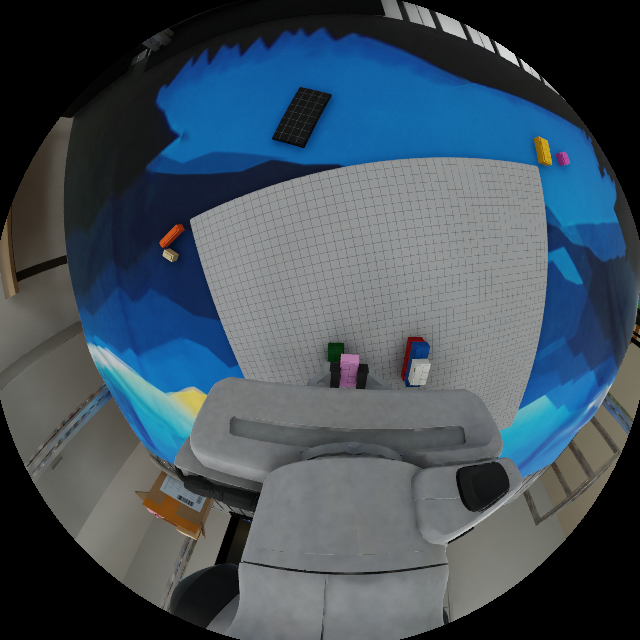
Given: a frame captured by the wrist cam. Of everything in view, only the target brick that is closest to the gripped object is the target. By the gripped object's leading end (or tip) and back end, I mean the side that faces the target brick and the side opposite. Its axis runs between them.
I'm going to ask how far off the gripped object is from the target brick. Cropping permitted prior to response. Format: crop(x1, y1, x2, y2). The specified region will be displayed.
crop(300, 320, 400, 420)
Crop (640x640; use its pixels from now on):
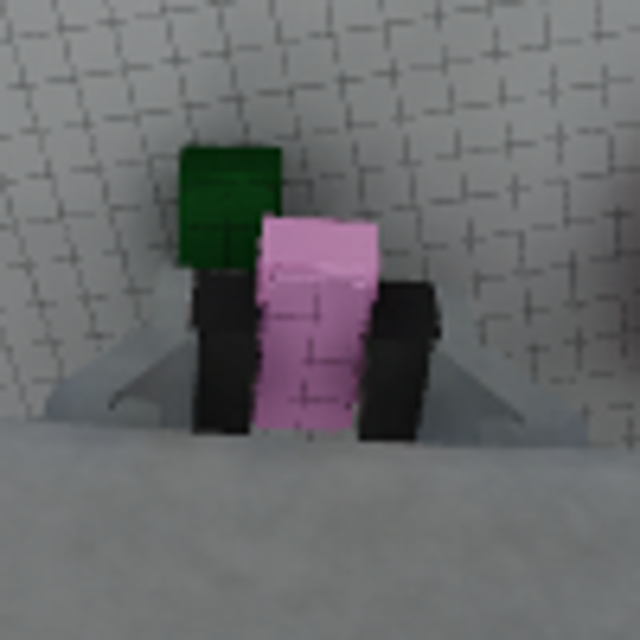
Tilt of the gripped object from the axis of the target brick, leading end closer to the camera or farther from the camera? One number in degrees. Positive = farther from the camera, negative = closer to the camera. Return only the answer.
-8
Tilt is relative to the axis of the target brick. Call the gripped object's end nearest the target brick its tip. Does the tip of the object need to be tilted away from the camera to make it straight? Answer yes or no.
yes
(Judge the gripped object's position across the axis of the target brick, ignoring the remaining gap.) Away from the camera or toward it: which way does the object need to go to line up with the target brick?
away
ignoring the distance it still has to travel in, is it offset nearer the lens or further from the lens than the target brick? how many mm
nearer the lens, 3.1 mm
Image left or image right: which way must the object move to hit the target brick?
Image left
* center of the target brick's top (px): (227, 271)
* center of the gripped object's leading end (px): (309, 303)
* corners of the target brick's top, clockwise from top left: (182, 185), (276, 188), (269, 350), (181, 347)
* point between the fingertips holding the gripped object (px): (309, 308)
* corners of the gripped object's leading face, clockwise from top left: (263, 215), (377, 223), (349, 383), (246, 376)
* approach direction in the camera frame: [0.10, -0.38, 0.92]
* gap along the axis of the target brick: 1.29 cm
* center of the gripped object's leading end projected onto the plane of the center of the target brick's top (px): (308, 255)
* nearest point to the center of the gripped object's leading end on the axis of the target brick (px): (224, 319)
